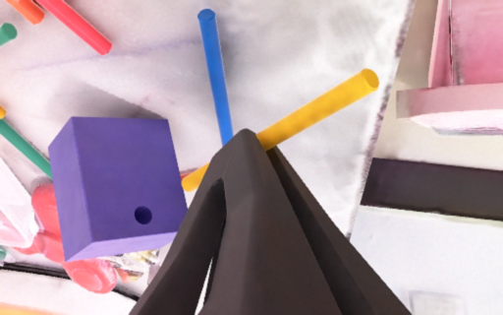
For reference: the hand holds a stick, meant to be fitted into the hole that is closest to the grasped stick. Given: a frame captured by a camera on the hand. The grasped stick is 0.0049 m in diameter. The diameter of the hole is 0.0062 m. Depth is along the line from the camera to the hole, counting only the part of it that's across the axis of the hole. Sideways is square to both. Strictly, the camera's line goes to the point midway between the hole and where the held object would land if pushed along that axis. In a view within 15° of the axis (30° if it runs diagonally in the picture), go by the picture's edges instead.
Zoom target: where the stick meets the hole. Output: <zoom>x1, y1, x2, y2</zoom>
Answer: <zoom>120, 140, 230, 250</zoom>
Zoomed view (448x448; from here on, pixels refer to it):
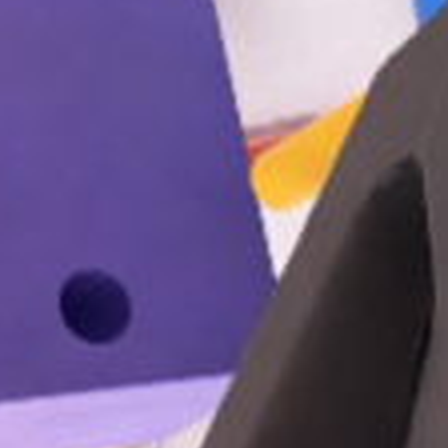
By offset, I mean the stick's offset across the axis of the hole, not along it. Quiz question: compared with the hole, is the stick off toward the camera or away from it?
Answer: Away from it
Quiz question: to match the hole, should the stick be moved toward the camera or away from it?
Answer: Toward it
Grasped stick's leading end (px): (277, 182)
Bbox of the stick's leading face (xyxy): [248, 151, 305, 213]
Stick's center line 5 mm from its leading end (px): (309, 163)
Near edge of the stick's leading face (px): (253, 198)
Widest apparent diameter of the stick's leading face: 65 px
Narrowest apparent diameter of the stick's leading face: 55 px
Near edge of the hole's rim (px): (66, 326)
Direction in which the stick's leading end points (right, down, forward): [-0.57, 0.31, 0.76]
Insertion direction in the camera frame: [-0.58, 0.37, 0.73]
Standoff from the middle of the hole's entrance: 18.6 mm
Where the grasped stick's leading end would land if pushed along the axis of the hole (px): (164, 259)
